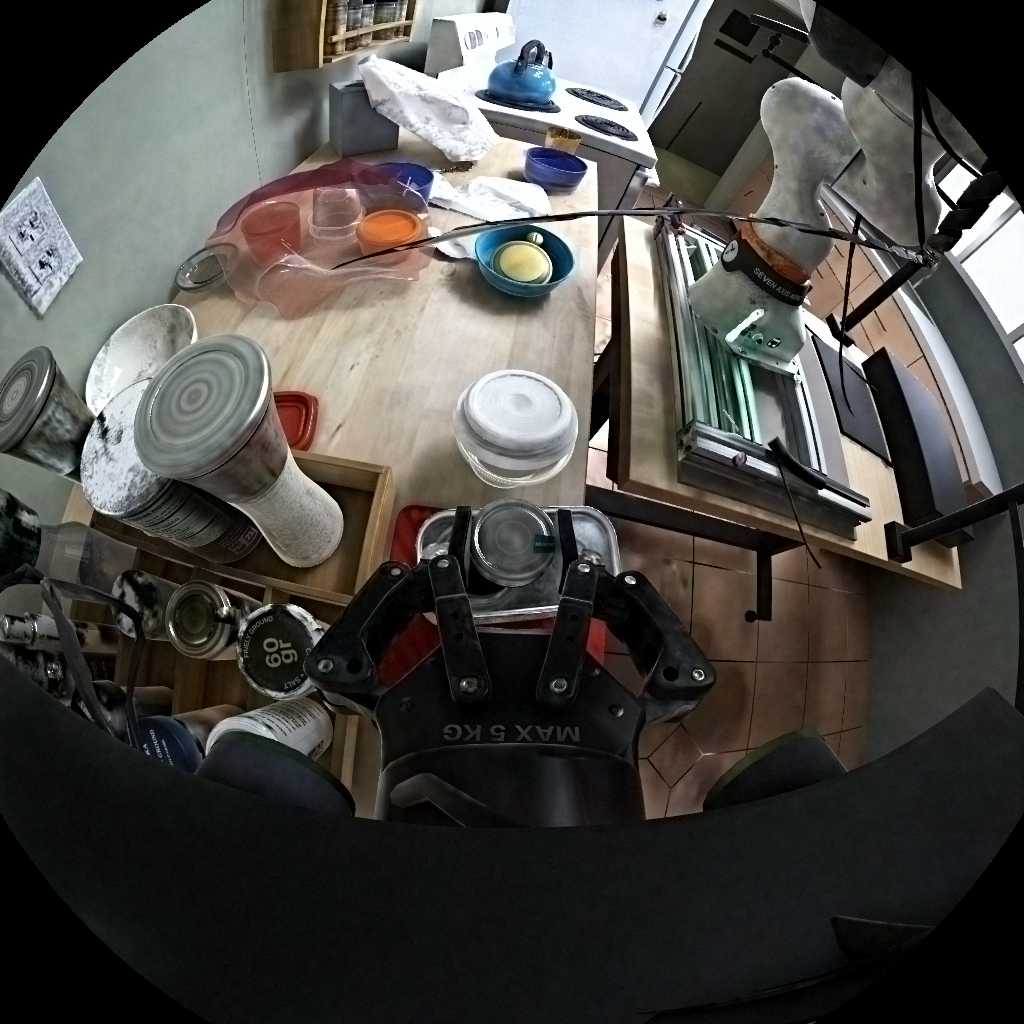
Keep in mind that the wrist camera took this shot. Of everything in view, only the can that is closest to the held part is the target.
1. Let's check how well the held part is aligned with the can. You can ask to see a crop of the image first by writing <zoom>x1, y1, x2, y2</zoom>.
<zoom>370, 480, 580, 690</zoom>
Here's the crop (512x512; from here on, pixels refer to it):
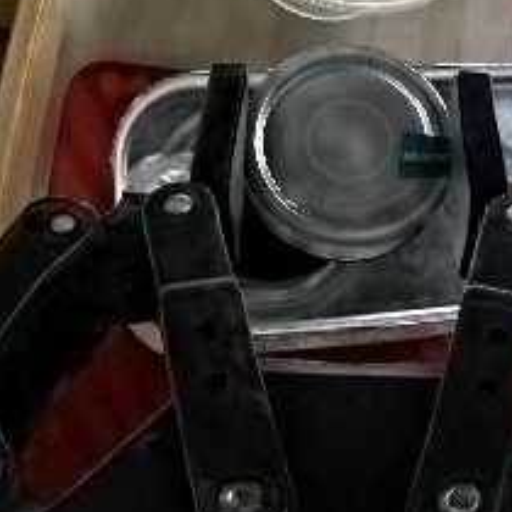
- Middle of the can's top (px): [271, 191]
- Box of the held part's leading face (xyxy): [241, 70, 445, 262]
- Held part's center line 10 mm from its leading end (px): [348, 145]
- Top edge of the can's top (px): [273, 103]
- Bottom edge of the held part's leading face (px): [345, 263]
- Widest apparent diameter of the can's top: 183 px
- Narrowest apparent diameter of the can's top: 175 px
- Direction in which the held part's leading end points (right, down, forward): [-0.09, 0.43, 0.90]
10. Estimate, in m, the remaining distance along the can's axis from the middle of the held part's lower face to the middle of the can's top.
Hard to tell from nearly end-on: about 0.000 to 0.010 m. A side view would help.
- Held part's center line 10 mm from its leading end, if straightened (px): [354, 151]
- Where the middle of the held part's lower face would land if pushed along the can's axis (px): [338, 169]
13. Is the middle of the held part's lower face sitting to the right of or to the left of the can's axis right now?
Right
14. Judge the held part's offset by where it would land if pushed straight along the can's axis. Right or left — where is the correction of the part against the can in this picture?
Left
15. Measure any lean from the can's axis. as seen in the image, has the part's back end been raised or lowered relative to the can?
it's been raised.
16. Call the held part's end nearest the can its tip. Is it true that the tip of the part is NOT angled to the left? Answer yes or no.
yes
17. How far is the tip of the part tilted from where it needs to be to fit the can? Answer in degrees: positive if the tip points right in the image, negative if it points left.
+7°
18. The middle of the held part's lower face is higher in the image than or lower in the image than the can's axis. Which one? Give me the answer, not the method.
Higher
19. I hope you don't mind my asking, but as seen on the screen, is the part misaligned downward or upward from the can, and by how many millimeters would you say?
Upward, 6 mm
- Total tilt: 10 deg
